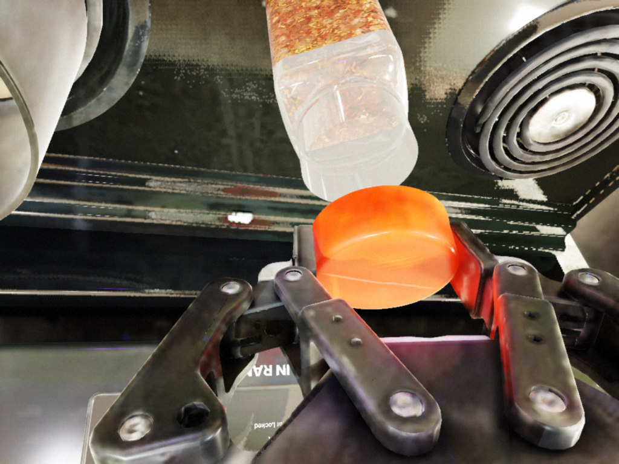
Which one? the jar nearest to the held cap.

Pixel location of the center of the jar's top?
(359, 165)
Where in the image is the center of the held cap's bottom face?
(377, 231)
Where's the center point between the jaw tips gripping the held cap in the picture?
(375, 241)
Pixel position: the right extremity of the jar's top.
(418, 148)
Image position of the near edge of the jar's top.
(347, 120)
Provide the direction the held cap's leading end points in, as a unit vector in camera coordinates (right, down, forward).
[-0.03, -0.79, 0.61]
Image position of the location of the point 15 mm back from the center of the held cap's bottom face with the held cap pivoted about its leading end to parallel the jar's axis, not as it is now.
(385, 262)
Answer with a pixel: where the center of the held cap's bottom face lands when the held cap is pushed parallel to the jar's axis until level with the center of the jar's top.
(364, 183)
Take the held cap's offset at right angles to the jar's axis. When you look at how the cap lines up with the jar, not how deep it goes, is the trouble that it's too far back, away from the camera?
Yes
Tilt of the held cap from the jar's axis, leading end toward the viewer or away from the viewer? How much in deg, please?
2 degrees away
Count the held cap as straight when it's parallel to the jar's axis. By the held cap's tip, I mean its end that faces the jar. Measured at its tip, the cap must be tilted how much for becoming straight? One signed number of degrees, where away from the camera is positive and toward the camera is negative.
-2°
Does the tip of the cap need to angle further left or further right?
Further left
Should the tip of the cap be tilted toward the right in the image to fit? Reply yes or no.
no
